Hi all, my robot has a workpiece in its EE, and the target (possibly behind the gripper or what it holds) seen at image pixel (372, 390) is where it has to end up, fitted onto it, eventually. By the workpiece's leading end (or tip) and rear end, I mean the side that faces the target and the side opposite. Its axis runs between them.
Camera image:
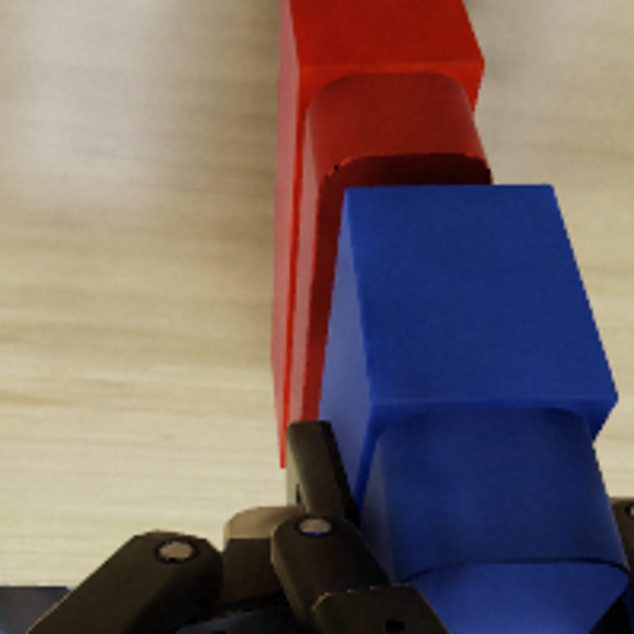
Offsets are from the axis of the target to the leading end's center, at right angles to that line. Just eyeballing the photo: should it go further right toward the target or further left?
It should go further left.
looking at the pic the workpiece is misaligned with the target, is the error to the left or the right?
to the right
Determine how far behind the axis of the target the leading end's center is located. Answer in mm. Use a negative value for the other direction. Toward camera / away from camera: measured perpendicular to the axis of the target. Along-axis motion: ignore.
3
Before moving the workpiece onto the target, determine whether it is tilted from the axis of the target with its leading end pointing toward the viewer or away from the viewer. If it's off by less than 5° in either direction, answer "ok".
ok
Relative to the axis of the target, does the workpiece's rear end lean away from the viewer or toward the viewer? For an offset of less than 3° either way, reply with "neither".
neither
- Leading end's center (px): [395, 410]
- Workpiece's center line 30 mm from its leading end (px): [416, 551]
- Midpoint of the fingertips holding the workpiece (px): [415, 474]
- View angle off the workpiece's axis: 59°
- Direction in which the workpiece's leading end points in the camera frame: [-0.02, -0.79, 0.61]
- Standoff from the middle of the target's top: 4 mm
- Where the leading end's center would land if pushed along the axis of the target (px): [393, 395]
